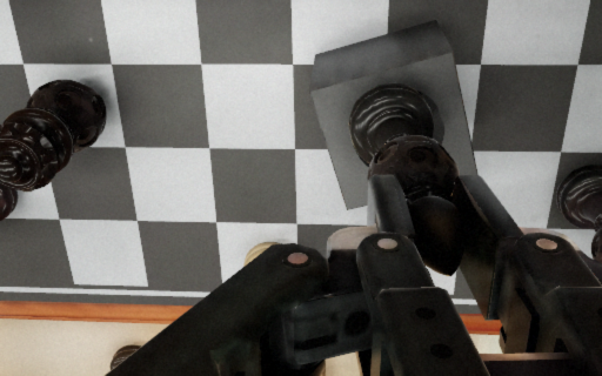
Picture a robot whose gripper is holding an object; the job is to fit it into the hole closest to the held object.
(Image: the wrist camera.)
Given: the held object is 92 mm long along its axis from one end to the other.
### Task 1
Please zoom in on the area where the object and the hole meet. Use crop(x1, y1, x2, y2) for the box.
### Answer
crop(190, 0, 540, 350)
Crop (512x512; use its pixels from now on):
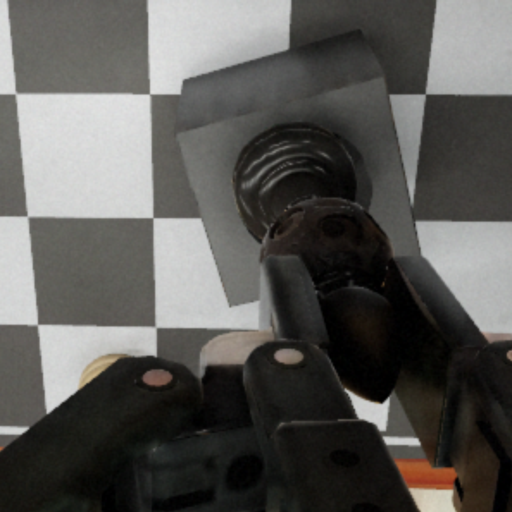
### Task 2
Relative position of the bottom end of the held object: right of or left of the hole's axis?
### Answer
left
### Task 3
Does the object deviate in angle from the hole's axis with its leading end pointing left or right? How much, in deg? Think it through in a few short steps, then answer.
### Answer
Leading end at [289, 176]
50 mm back along its center line: [327, 276]
If it were straight, that would be at [303, 270]
The difference has a component of 22.8 px right
At about 5.18 px/mm, that's 22.8 / 5.18 = 4.4 mm
Its tail end leans asin(4.4 / 50) = 5° that way, so its leading end points left
So: left, 5°
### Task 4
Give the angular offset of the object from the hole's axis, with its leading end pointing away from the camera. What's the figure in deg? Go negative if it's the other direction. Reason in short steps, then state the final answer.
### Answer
Leading end at [289, 176]
50 mm back along its center line: [327, 276]
If it were straight, that would be at [303, 270]
The difference has a component of 10.5 px farther from the camera
At about 4.49 px/mm, that's 10.5 / 4.49 = 2.3 mm
Its tail end leans asin(2.3 / 50) = 3° that way, so its leading end points closer to the camera
So: -3
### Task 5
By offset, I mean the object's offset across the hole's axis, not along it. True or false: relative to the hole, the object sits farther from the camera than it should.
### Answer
False
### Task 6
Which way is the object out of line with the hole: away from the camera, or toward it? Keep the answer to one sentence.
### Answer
It is out of line toward the camera.
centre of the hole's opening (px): [303, 194]
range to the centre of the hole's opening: 22.9 cm
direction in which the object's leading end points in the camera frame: [-0.03, -0.49, 0.87]
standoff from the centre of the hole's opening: 0.9 mm
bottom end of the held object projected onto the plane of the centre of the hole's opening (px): [289, 174]
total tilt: 6°
